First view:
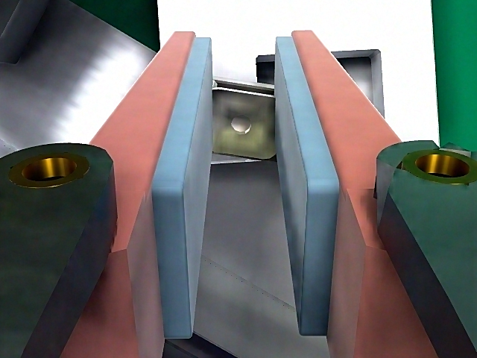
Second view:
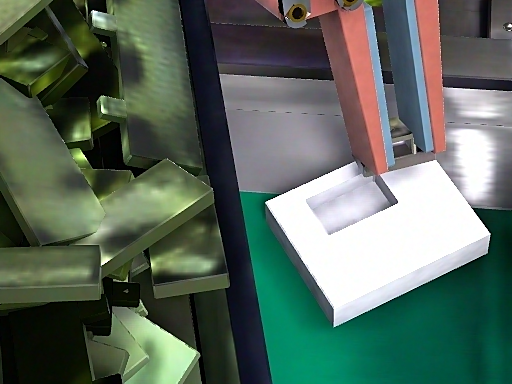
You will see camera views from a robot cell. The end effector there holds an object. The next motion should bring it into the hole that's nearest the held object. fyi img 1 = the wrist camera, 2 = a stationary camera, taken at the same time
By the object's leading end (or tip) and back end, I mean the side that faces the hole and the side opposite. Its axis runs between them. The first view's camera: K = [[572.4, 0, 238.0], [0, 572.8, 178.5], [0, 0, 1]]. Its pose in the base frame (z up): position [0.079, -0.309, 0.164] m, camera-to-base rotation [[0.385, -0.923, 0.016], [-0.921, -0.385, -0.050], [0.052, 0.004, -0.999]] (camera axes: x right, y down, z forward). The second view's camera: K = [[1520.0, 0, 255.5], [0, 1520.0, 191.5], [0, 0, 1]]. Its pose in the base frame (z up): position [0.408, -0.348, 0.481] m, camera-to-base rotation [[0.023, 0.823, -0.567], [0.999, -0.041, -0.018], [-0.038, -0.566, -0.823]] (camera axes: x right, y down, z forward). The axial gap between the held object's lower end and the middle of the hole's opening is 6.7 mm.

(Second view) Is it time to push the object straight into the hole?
No. Tilt the object's back end 6.0° to the right and 18.2° nearer to the camera, pivoting on its leading end. Roll it 11.8° anticlockwise, as seen from its back end. Shift the object 14 mm to the left and 15 mm nearer to the camera. Then slide it straight in.
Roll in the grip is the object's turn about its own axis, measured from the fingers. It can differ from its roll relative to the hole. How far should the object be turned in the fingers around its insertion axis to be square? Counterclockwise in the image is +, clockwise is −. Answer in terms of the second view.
9.0°
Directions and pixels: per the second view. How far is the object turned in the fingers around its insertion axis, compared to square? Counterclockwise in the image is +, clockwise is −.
-9.0°
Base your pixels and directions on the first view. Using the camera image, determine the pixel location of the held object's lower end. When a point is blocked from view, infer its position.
[235, 115]
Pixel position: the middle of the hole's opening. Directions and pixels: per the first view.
[320, 90]
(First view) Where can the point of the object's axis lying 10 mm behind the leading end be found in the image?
[234, 127]
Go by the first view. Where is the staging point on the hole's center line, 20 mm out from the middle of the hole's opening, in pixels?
[341, 74]
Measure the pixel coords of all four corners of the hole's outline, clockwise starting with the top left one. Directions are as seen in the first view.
[255, 55], [380, 48], [385, 124], [260, 132]
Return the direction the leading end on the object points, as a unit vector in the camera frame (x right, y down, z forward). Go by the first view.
[0.01, -0.33, 0.95]
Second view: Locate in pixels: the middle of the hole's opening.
[351, 201]
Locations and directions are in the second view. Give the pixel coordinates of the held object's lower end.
[393, 157]
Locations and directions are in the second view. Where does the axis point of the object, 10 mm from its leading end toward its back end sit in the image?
[391, 134]
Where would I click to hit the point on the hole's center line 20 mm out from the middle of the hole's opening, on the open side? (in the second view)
[352, 168]
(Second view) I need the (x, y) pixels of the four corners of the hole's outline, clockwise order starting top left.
[304, 199], [374, 167], [399, 202], [328, 235]
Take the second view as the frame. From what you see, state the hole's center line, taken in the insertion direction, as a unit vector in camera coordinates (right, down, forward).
[0.04, 0.57, 0.82]
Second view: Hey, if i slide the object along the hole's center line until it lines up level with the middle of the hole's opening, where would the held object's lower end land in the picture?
[393, 168]
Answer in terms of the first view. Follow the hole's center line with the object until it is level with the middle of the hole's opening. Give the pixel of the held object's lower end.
[234, 118]
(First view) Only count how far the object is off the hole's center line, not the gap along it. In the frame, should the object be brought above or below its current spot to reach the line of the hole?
Above
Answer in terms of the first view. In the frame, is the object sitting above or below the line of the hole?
Below
